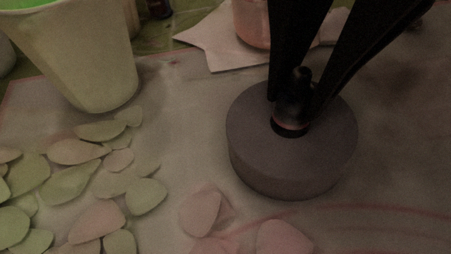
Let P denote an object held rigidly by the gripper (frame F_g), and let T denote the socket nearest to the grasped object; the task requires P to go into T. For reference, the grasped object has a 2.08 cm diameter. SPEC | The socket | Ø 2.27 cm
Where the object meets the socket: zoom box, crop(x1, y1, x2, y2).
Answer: crop(210, 40, 330, 160)
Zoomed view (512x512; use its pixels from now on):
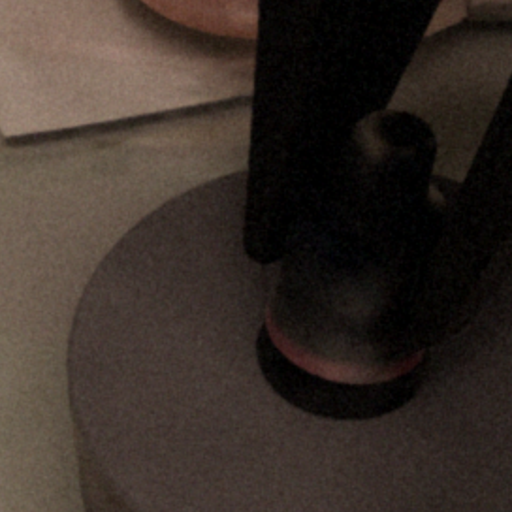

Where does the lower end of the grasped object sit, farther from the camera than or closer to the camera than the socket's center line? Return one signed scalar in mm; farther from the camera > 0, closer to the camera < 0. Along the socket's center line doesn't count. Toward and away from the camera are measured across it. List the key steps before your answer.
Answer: Lower end at [344, 330], socket at [342, 350]
Gap along the axis ≈ 3.6 mm
Pushed straight in, it lands at [342, 347]
Its miss has a component of 2.1 px farther from the camera
Scale that way ≈ 5.91 px/mm
Offset = 2.1 / 5.91 = 0.4 mm
=> 0.4

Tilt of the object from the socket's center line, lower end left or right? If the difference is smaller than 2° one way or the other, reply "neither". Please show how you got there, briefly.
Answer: Lower end at [344, 330]
30 mm back along its center line: [395, 138]
If it were straight, that would be at [369, 163]
The difference has a component of 22.3 px right
At about 8.98 px/mm, that's 22.3 / 8.98 = 2.5 mm
Its rear end leans asin(2.5 / 30) = 5° that way, so its lower end points left
=> Left

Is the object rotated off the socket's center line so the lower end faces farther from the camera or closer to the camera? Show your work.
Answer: Lower end at [344, 330]
30 mm back along its center line: [395, 138]
If it were straight, that would be at [369, 163]
The difference has a component of 31.9 px farther from the camera
At about 6.12 px/mm, that's 31.9 / 6.12 = 5.2 mm
Its rear end leans asin(5.2 / 30) = 10° that way, so its lower end points closer to the camera
=> Closer
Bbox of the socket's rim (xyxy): [256, 285, 430, 420]
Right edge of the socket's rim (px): [430, 362]
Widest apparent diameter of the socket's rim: 175 px
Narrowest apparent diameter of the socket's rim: 134 px
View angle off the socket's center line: 38°
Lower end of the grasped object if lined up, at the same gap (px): [345, 333]
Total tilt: 11°
